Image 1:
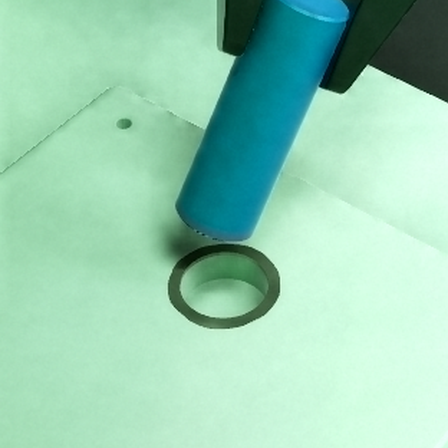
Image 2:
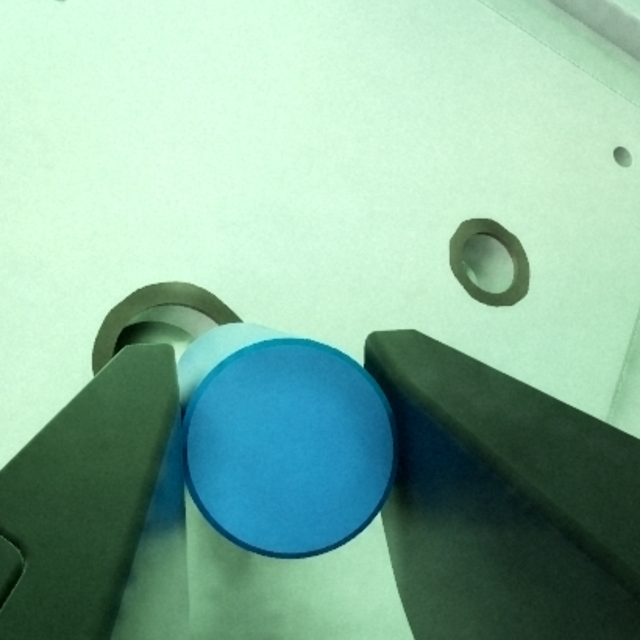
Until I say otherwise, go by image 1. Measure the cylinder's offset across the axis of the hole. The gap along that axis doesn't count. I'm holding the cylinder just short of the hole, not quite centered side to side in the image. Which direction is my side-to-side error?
Leftward.
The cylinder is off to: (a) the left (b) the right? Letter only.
a
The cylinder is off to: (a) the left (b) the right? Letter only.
a
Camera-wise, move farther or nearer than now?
Nearer
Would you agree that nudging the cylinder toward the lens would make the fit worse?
No
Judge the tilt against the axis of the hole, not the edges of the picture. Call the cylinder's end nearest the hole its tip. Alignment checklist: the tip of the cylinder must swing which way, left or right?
right
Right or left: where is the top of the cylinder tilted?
right
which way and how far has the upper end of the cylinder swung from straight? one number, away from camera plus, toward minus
+15°
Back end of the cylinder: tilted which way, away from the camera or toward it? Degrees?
Away from the camera, 15°
